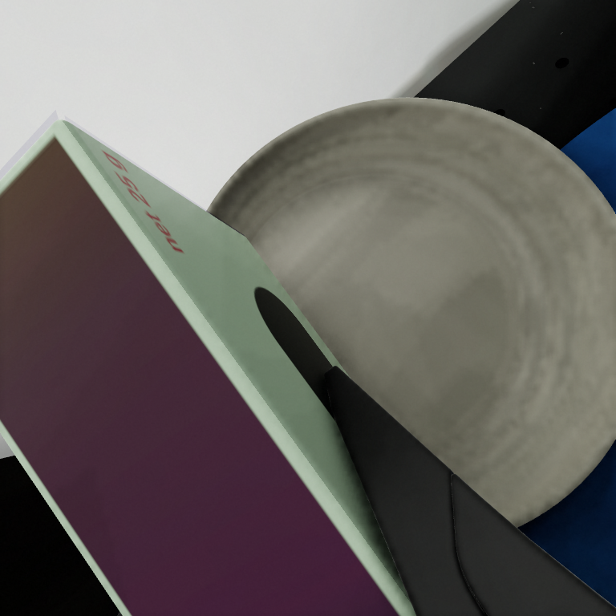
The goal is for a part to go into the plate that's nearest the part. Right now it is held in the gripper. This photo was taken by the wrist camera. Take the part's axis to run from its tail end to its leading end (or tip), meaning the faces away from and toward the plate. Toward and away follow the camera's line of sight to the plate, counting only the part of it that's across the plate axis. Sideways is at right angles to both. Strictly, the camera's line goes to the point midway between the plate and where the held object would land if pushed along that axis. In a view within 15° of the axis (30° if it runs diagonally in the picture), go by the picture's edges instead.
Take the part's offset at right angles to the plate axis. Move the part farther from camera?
No
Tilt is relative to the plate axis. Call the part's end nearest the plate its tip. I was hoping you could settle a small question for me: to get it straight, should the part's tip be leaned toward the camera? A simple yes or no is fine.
Yes
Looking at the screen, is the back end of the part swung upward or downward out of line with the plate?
downward
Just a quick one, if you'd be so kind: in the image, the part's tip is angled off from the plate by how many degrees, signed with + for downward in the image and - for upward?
-9°
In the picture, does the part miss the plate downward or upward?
It misses downward in the picture.
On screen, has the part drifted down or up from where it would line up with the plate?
Down
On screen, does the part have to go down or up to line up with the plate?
Up
